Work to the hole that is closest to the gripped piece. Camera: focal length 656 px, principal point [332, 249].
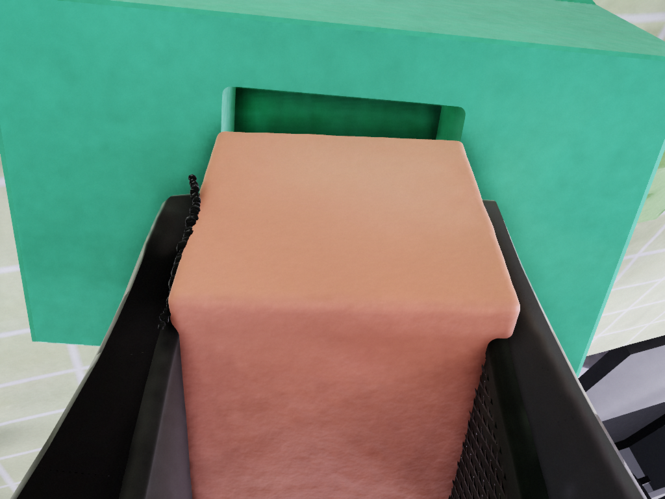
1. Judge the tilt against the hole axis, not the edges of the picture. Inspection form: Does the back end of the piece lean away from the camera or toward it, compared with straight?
The back end leans 6° away from the camera.
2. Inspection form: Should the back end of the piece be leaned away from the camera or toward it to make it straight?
The back end should be leaned 6° toward the camera.
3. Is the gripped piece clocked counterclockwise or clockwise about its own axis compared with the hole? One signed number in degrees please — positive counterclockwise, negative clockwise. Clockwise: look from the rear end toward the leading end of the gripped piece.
3
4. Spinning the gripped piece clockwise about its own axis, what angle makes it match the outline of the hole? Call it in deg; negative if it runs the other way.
3
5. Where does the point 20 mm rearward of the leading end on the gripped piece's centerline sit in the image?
[334, 329]
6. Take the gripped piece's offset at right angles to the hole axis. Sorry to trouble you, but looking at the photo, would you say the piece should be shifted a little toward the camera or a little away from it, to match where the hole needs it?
toward
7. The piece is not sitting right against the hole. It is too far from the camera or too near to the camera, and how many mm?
Too far from the camera, by 2 mm.
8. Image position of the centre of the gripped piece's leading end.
[334, 239]
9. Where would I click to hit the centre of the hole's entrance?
[332, 208]
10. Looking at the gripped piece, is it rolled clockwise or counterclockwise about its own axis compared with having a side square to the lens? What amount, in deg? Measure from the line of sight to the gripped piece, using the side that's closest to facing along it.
3° clockwise
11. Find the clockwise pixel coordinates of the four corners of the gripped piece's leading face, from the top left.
[214, 129], [465, 140], [430, 327], [226, 320]
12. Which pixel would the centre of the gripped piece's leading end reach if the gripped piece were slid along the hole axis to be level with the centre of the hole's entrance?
[333, 220]
